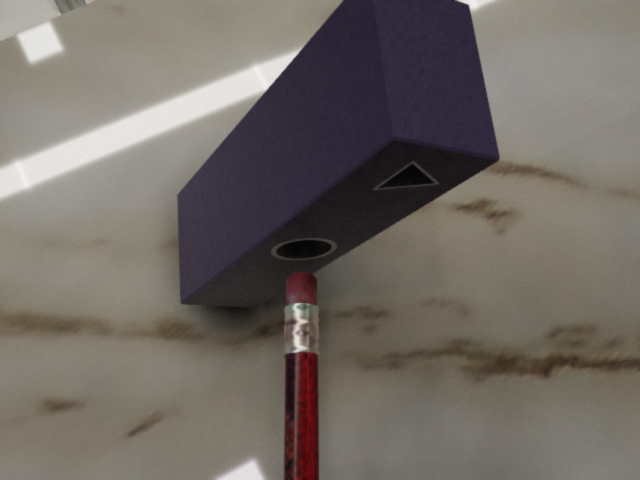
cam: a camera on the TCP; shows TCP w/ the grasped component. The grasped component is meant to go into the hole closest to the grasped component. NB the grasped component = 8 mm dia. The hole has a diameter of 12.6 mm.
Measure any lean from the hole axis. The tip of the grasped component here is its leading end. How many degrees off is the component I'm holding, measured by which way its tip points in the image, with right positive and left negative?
5°
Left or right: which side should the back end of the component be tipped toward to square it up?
Right
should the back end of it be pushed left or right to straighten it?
right
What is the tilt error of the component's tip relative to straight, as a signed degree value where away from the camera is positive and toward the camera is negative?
+5°
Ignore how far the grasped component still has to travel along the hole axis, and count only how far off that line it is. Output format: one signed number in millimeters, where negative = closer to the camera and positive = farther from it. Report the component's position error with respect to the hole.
8
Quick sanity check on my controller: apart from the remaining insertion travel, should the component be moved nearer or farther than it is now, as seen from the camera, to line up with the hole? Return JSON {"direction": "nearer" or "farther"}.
{"direction": "nearer"}
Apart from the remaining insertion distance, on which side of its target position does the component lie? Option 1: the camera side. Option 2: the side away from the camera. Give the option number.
2
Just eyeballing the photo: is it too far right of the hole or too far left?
It's too far left.
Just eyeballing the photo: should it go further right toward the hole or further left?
It should go further right.
